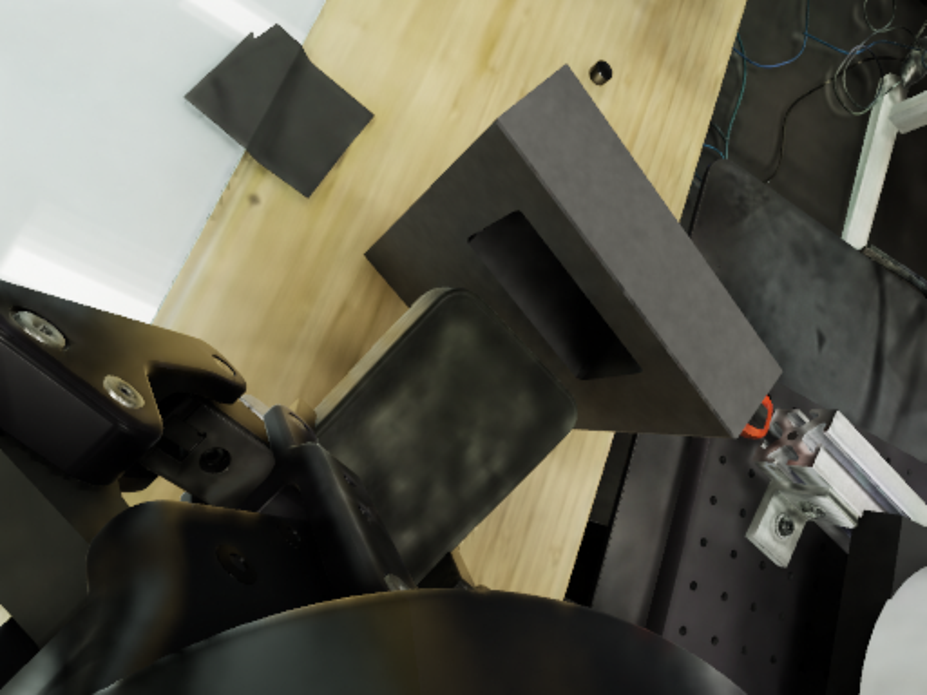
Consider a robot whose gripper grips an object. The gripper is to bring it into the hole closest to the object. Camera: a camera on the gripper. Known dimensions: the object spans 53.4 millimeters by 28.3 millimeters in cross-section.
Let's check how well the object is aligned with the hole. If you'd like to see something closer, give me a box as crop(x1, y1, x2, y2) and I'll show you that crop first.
crop(280, 40, 800, 560)
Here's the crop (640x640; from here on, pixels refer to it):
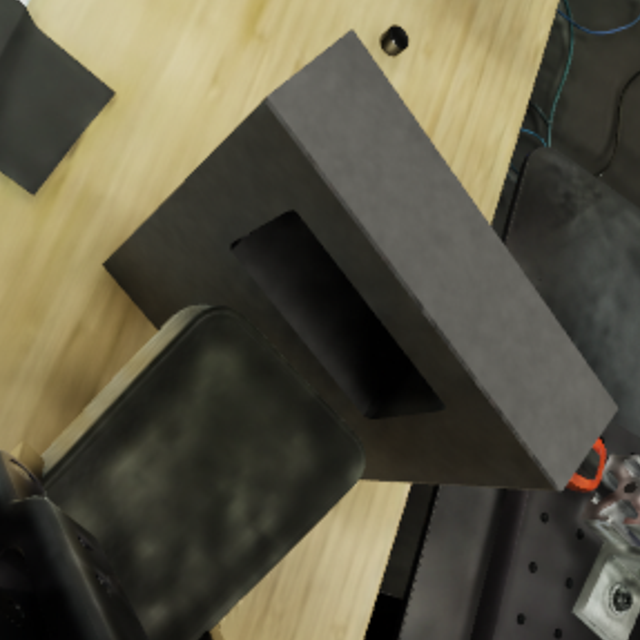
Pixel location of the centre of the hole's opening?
(333, 325)
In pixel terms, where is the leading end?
(287, 370)
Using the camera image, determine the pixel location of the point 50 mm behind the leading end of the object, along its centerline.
(135, 527)
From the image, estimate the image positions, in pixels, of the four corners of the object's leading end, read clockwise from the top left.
(209, 302), (235, 297), (375, 446), (329, 428)
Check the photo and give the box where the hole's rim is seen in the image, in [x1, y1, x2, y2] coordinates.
[227, 204, 450, 419]
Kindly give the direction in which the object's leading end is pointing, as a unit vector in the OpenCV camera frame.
[0.70, -0.71, 0.10]
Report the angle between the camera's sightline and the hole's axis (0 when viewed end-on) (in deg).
59 degrees
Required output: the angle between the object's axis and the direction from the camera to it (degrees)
80 degrees
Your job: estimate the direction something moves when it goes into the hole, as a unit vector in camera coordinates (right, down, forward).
[0.66, -0.65, 0.36]
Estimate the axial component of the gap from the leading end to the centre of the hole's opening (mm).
11.0 mm
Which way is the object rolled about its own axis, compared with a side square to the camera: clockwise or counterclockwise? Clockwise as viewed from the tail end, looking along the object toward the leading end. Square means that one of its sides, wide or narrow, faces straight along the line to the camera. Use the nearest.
clockwise
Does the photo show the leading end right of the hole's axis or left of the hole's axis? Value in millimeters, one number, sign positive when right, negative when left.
-0.3
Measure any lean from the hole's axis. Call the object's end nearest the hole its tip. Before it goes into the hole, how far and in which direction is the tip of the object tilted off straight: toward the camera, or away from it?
15° toward the camera
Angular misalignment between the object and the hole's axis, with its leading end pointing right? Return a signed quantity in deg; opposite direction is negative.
0
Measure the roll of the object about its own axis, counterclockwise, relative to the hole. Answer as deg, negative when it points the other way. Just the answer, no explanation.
1
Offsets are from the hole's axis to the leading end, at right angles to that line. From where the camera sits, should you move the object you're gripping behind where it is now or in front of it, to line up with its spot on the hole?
In front
